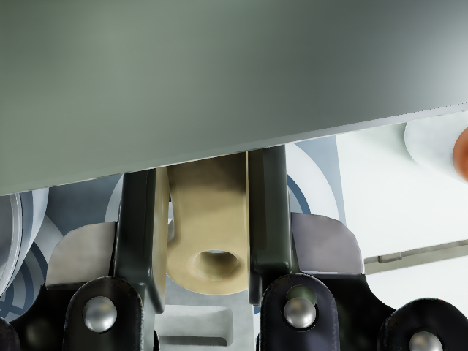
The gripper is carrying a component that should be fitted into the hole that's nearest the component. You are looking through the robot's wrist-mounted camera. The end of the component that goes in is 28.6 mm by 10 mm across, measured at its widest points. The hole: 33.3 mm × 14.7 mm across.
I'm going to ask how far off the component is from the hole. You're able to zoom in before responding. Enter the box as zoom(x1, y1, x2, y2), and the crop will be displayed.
zoom(70, 91, 330, 351)
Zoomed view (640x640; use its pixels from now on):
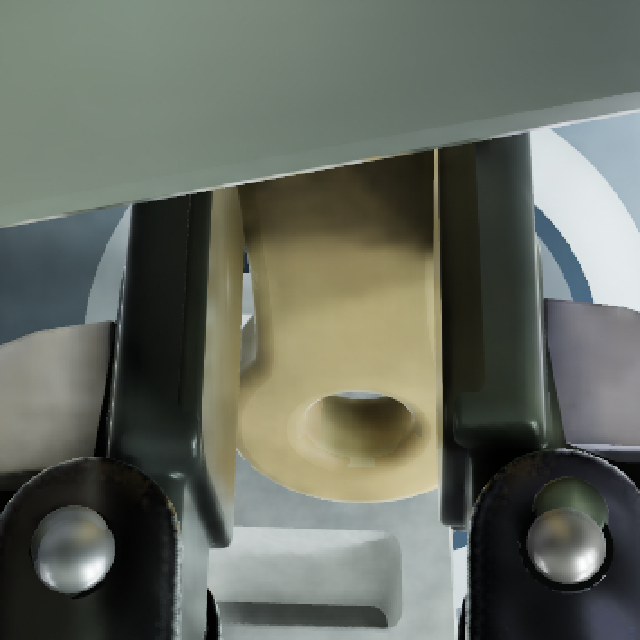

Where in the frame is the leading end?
(366, 472)

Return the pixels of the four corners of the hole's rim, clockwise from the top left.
(157, 523), (400, 532), (403, 629), (144, 621)

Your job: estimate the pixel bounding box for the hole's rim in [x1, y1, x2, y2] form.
[144, 523, 403, 629]

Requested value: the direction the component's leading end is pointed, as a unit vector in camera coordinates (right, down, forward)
[0.03, 0.72, 0.69]

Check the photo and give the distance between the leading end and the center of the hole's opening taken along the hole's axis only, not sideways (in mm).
31.5 mm

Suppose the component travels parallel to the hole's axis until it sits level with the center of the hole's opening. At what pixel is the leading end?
(346, 613)

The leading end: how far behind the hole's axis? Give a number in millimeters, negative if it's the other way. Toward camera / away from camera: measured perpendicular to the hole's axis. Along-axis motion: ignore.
-4.7

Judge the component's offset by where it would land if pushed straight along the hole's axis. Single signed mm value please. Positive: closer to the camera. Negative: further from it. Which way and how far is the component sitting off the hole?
4.7

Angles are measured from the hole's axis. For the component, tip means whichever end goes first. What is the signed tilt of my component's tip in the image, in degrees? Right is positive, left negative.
7°

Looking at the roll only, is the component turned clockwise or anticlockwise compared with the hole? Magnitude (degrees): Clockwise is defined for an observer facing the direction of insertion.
Clockwise, 2°

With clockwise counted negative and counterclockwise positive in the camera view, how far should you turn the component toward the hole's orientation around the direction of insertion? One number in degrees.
+2°

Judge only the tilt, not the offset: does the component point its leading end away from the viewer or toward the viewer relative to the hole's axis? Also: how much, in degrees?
Away, 1°

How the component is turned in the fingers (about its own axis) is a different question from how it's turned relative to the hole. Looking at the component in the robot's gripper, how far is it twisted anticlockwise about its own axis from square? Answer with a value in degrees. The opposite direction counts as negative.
-1

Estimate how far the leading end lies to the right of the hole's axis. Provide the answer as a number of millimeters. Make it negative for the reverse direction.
9.5

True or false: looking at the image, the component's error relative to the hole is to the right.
True

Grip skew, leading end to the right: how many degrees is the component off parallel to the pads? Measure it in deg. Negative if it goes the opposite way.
1
